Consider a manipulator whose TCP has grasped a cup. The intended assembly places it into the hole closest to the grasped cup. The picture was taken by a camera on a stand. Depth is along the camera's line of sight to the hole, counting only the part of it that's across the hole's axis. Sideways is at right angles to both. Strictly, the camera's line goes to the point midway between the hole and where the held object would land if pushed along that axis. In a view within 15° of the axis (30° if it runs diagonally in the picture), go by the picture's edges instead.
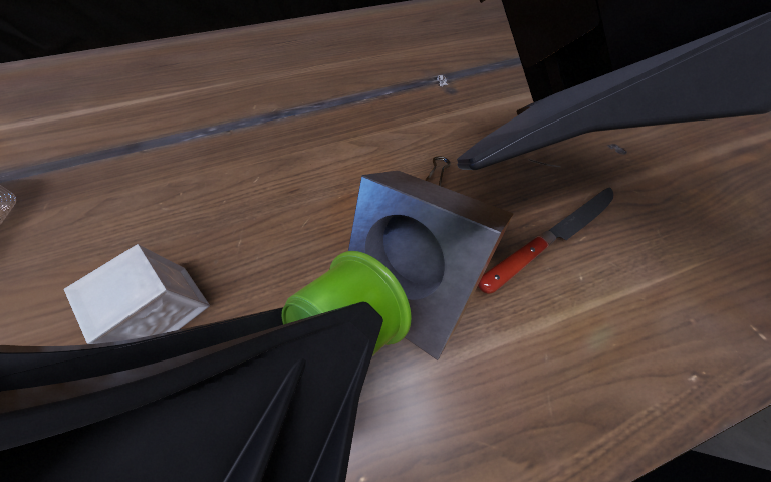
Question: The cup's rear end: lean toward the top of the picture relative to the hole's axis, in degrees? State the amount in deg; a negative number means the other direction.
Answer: -1
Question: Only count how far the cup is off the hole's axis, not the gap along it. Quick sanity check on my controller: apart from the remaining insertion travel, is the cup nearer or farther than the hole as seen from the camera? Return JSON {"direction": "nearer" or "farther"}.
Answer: {"direction": "farther"}
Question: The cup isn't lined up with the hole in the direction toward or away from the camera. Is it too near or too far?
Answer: Too far
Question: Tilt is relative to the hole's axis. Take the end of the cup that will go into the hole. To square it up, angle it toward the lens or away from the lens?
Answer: Away from the lens
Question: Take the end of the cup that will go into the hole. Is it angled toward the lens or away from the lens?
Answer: Toward the lens
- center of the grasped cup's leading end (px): (367, 297)
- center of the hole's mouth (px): (401, 258)
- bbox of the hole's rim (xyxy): [365, 214, 444, 299]
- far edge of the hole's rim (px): (375, 278)
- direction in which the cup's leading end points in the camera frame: [0.60, -0.36, 0.72]
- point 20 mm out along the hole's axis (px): (382, 272)
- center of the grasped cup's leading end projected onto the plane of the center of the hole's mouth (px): (400, 272)
